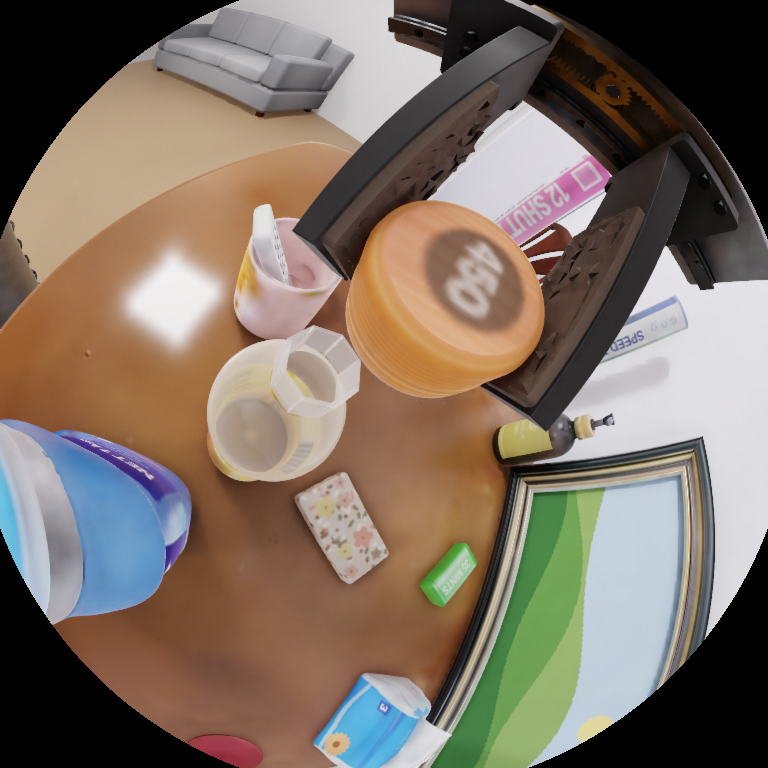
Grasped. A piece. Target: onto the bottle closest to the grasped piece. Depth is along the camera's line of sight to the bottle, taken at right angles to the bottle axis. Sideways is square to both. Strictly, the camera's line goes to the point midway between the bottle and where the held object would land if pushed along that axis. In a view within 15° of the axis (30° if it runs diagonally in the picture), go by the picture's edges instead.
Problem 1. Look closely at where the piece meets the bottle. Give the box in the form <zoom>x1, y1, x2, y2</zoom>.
<zoom>190, 170, 520, 500</zoom>
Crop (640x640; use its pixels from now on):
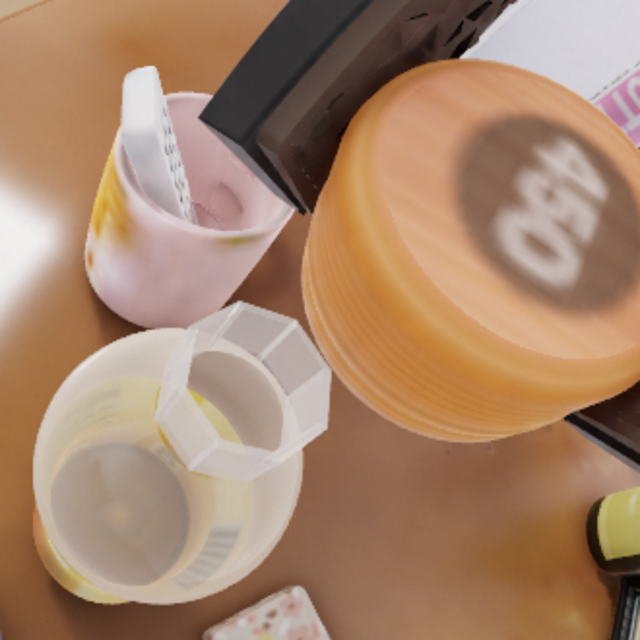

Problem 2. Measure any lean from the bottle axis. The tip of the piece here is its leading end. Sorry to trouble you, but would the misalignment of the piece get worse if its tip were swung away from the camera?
Yes

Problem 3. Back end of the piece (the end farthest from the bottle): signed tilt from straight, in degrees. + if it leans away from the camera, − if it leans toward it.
-21°

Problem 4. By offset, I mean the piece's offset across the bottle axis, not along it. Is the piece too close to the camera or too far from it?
Too far

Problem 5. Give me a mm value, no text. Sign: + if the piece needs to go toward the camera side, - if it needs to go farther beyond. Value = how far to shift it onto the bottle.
1.6
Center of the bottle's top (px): [259, 378]
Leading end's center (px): [456, 289]
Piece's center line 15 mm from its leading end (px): [524, 219]
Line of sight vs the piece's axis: 32°
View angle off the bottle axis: 32°
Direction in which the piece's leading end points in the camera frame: [-0.24, 0.18, 0.96]
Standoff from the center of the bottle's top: 37.7 mm
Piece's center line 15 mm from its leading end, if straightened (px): [567, 213]
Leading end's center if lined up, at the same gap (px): [409, 245]
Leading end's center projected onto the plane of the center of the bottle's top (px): [292, 405]
